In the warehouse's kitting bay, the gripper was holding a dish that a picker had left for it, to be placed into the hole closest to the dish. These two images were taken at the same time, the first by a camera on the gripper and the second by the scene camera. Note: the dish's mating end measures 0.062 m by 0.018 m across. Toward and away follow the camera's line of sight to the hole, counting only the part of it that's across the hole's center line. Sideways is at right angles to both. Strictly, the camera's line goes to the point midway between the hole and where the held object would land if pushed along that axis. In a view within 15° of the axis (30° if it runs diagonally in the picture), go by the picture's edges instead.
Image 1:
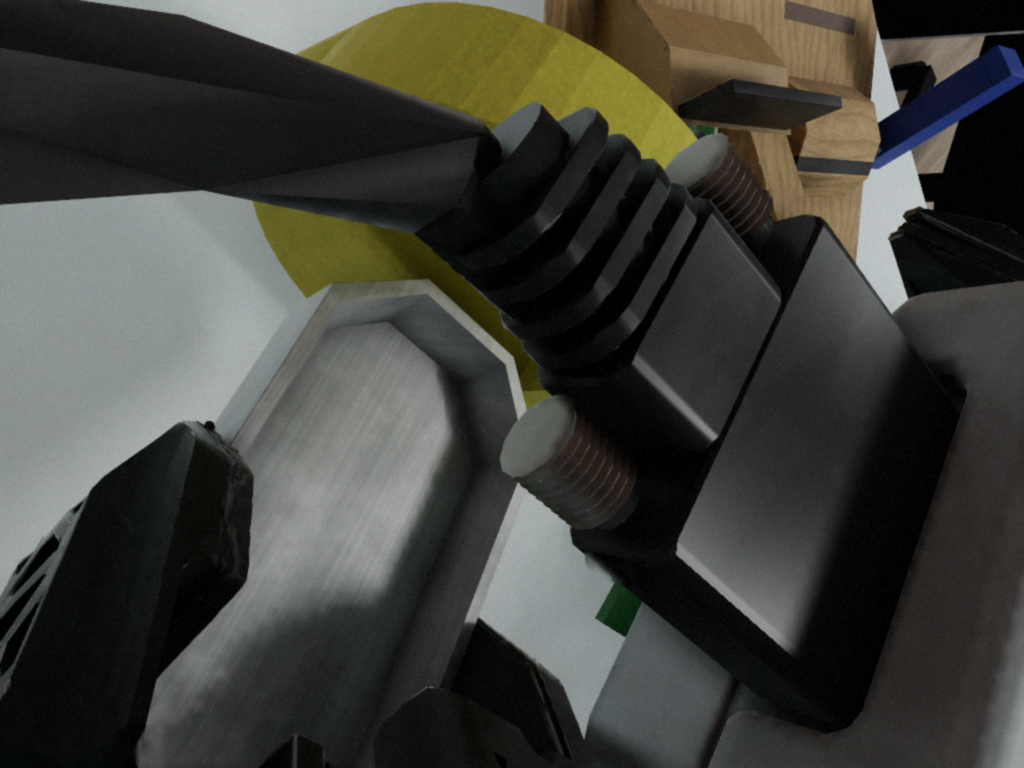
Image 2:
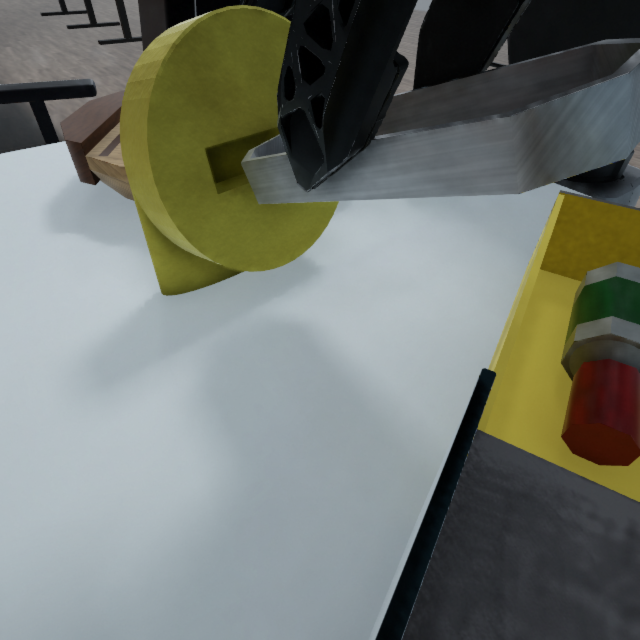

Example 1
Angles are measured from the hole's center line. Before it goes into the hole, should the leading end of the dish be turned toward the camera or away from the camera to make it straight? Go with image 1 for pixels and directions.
toward
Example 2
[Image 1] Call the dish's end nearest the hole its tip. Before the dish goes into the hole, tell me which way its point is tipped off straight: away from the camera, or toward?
Away
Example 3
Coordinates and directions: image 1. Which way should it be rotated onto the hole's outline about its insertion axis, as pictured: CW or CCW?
CW
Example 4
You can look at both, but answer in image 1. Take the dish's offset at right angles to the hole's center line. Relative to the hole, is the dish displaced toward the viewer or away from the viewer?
Away from the viewer
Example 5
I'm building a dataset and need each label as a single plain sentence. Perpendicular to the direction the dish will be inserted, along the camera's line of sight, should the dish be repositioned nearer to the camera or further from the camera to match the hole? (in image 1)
It should be repositioned nearer to the camera.
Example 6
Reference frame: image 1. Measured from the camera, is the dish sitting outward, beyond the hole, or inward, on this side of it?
Outward
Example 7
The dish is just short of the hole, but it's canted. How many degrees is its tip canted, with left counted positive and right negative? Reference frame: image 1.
+4°
